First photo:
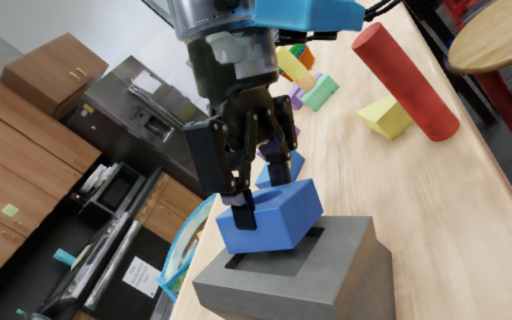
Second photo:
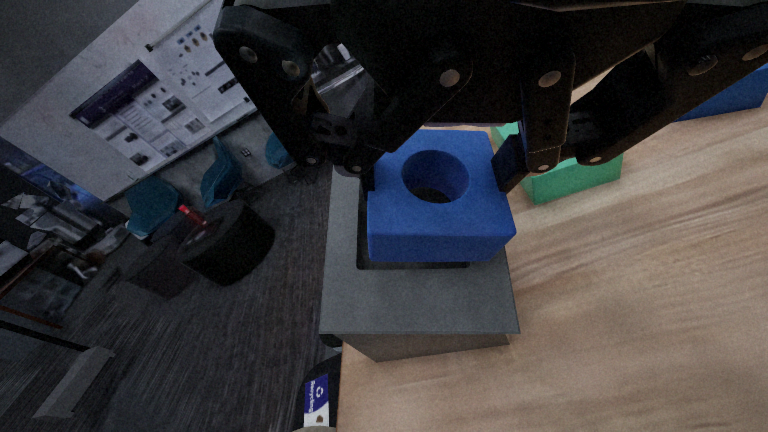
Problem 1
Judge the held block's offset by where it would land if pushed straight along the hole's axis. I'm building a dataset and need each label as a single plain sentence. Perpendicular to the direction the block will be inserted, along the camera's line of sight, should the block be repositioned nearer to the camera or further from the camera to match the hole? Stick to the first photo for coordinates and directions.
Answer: It should be repositioned nearer to the camera.
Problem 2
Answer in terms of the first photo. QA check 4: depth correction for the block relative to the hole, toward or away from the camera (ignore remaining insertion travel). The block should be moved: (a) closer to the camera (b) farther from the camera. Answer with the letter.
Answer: a
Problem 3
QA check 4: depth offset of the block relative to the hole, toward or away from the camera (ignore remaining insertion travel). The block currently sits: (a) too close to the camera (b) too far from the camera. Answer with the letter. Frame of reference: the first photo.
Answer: b
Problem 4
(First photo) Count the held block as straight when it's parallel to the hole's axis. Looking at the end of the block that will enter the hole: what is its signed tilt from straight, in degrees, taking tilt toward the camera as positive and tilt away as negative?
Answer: 9°
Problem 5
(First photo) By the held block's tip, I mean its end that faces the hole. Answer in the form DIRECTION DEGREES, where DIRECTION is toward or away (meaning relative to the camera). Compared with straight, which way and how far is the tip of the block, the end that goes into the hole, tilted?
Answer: toward 9
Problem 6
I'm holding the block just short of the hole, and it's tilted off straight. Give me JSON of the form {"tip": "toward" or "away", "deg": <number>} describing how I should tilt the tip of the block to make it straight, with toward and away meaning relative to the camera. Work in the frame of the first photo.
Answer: {"tip": "away", "deg": 9}
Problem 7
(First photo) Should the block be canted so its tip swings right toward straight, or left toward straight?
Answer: Left
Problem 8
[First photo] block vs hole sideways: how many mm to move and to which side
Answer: 5.7 mm, left
